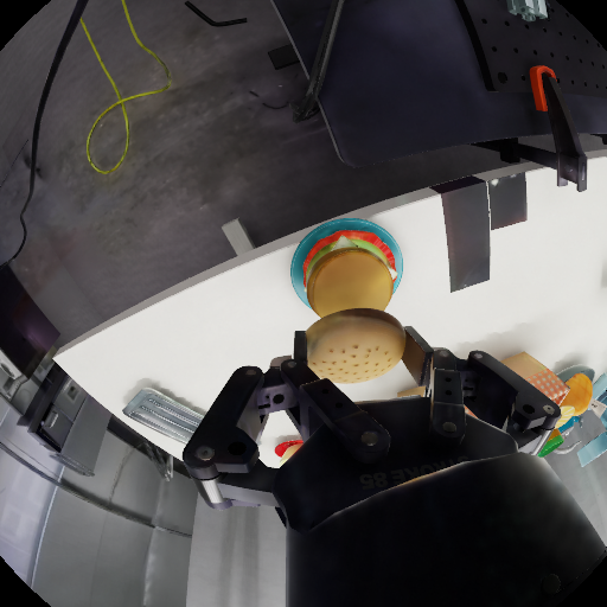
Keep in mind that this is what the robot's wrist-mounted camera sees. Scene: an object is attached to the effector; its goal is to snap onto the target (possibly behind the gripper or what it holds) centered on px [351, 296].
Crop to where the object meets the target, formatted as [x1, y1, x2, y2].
[260, 220, 450, 410]
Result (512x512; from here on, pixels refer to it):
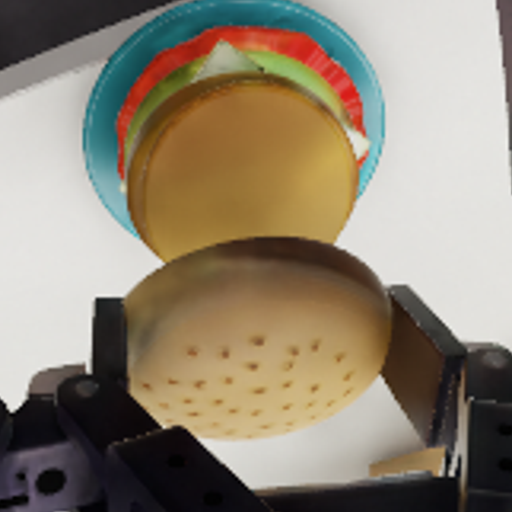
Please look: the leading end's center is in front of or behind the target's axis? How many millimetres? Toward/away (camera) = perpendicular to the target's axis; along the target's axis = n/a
7 mm behind
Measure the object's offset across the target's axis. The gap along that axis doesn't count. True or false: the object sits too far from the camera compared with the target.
True
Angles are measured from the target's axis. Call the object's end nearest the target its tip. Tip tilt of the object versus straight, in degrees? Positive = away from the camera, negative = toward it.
-10°
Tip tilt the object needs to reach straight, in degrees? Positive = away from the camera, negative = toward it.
+10°
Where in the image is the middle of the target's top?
(246, 204)
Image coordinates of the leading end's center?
(249, 328)
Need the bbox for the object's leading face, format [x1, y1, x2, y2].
[109, 232, 383, 398]
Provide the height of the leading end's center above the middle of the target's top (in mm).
40
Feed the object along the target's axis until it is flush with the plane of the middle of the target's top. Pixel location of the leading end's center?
(229, 229)
